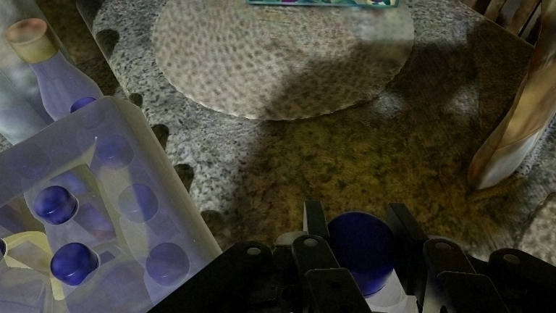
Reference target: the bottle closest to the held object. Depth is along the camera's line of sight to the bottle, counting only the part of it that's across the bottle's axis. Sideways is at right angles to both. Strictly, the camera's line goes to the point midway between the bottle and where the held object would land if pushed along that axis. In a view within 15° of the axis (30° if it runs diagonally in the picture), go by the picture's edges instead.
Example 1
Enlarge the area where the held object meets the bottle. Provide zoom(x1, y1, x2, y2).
zoom(260, 83, 490, 313)
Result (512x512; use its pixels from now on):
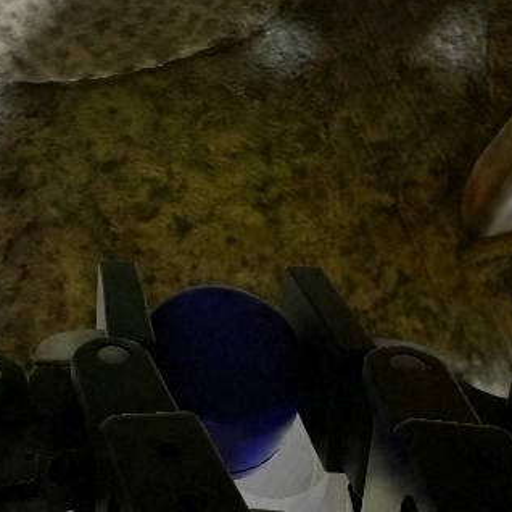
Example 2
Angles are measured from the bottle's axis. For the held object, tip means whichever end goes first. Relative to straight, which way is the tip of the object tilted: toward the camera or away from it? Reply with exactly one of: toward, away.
toward
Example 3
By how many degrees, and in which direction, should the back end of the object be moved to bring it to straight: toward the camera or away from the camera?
7°, toward the camera
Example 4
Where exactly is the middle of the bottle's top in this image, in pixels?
(266, 427)
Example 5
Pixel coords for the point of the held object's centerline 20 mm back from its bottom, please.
(223, 350)
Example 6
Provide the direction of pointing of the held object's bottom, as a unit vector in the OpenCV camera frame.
[0.01, 0.67, 0.75]
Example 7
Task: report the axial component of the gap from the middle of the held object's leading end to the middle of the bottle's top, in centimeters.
0.51 cm
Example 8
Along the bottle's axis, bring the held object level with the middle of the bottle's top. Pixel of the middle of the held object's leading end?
(205, 410)
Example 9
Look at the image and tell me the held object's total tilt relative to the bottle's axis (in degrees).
7 degrees
